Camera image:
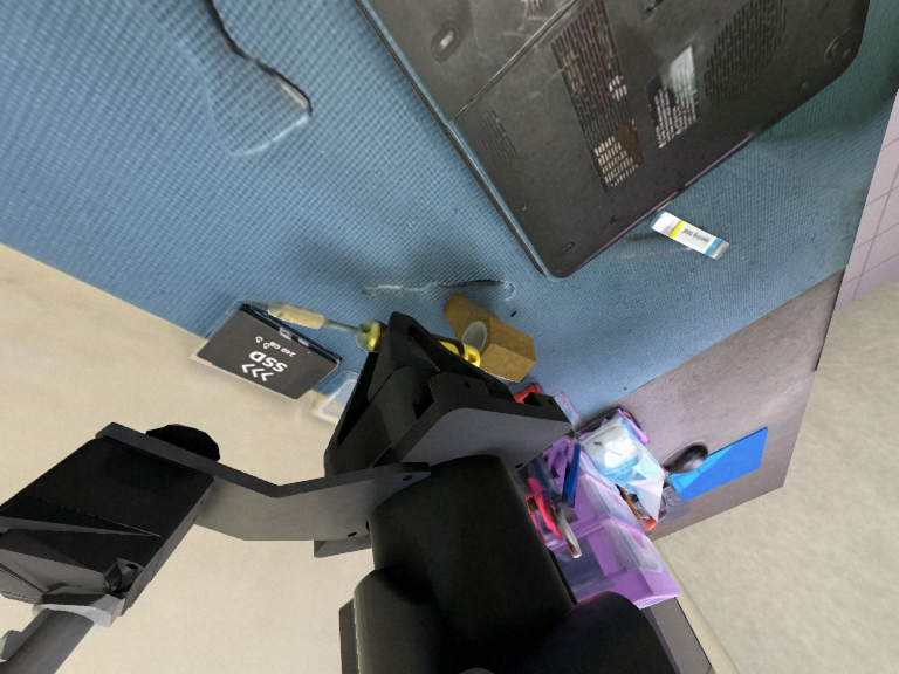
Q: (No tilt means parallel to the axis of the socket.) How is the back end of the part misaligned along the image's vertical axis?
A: Tilted down
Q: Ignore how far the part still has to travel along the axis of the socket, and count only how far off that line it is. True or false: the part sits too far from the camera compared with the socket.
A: False
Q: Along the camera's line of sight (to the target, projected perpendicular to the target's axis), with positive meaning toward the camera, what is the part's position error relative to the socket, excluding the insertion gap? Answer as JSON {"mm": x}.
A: {"mm": 16.9}
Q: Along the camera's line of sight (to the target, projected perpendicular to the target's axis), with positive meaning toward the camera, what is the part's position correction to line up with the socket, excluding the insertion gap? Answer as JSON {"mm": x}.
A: {"mm": -16.9}
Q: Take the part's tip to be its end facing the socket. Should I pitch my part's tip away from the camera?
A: No.
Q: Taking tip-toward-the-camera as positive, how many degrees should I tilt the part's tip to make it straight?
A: 6 degrees
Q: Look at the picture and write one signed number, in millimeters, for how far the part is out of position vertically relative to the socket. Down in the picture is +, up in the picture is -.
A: +15.1 mm
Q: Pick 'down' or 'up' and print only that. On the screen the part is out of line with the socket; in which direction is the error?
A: down
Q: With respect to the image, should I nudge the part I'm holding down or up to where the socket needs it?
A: up
